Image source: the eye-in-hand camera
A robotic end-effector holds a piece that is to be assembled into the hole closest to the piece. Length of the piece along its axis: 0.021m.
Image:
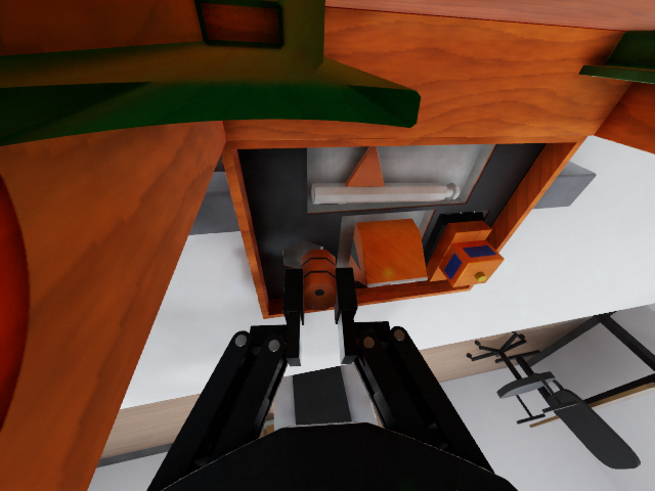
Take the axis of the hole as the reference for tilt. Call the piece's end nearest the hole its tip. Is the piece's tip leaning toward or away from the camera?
It's leaning away from the camera.
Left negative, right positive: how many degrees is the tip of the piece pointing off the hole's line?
6°
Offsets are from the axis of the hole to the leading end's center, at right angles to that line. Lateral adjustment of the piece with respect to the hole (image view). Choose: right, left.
Left
